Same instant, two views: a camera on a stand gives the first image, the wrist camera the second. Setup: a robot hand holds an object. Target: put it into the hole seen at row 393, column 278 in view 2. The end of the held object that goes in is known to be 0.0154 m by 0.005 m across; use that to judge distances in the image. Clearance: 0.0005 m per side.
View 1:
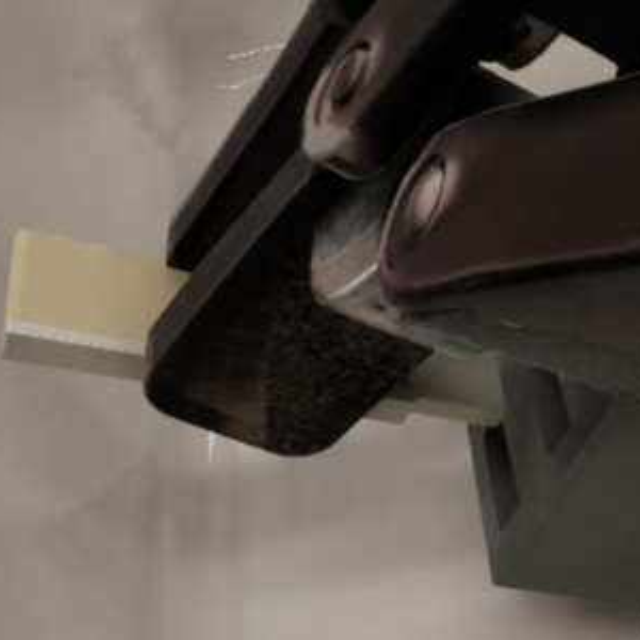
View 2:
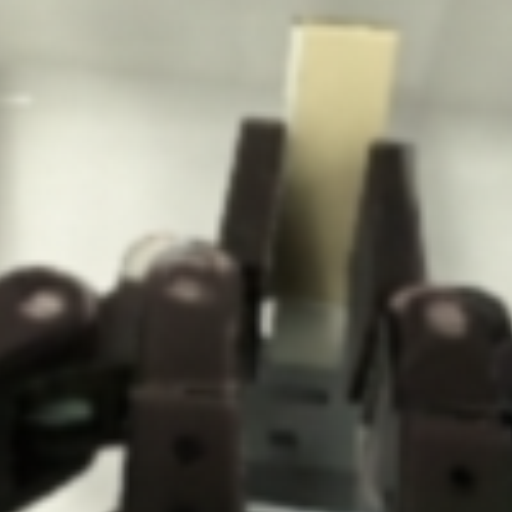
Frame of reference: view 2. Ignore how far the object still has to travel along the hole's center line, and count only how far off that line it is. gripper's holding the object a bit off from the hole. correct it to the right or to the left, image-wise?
to the left
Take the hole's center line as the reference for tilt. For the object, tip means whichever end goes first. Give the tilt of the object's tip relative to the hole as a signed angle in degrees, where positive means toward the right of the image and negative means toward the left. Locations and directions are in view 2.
+2°
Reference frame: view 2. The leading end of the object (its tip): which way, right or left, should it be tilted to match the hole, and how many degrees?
Left, 2°
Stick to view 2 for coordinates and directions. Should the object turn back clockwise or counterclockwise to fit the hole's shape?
counterclockwise
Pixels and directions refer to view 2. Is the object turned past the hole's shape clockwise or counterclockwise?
clockwise
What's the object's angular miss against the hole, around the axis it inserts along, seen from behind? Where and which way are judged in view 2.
4 degrees clockwise
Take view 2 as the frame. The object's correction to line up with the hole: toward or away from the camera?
Toward
